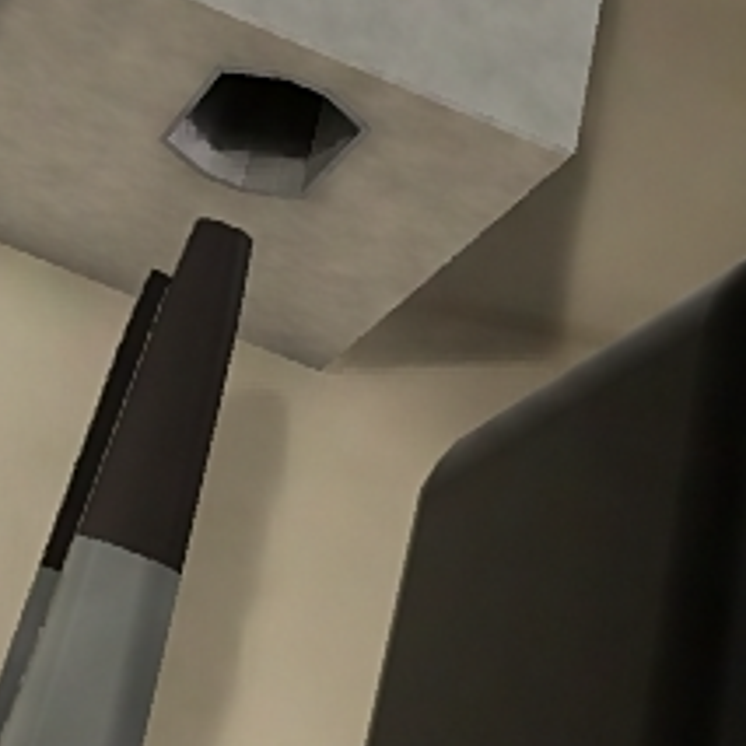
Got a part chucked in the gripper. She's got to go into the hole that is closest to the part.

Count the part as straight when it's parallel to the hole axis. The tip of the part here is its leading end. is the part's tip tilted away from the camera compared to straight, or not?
no
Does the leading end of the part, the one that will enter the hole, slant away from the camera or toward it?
toward
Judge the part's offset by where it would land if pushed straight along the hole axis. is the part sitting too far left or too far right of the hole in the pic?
too far left
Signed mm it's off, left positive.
2.7 mm
